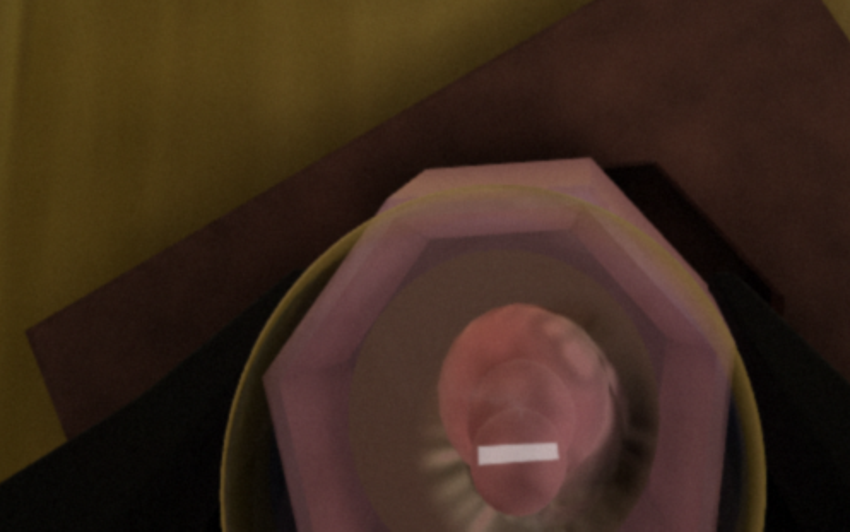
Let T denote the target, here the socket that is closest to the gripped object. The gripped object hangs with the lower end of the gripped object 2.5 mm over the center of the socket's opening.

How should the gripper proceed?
Swing the gripped object's tail end 5° left and 2° up in the image, pivoting on its leading end. Shift the gripped object 7.7 mm right and 2.4 mm down in the image. Then guide it straight in.
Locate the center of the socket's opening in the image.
x=581, y=360
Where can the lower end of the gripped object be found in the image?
x=520, y=342
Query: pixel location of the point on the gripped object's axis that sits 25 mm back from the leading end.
x=513, y=382
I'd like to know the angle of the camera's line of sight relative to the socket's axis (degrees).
8
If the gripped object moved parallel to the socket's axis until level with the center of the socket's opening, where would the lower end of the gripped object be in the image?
x=522, y=340
